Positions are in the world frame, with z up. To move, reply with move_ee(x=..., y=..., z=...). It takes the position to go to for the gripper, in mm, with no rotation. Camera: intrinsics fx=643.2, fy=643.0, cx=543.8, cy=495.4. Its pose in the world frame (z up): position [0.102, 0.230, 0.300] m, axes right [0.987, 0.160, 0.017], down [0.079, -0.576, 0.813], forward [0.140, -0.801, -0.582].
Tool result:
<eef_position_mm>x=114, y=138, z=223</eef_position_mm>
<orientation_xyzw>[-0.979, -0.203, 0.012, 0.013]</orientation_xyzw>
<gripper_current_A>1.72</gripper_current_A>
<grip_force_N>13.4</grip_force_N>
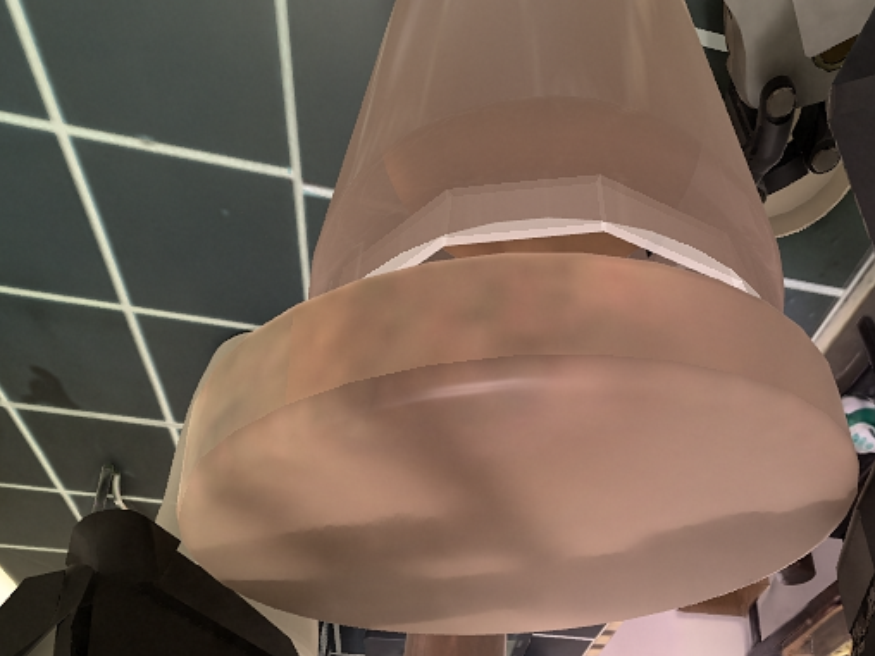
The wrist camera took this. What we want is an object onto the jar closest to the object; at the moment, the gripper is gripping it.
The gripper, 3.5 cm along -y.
move_ee(x=114, y=103, z=223)
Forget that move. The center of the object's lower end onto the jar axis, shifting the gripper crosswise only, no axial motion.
move_ee(x=122, y=127, z=223)
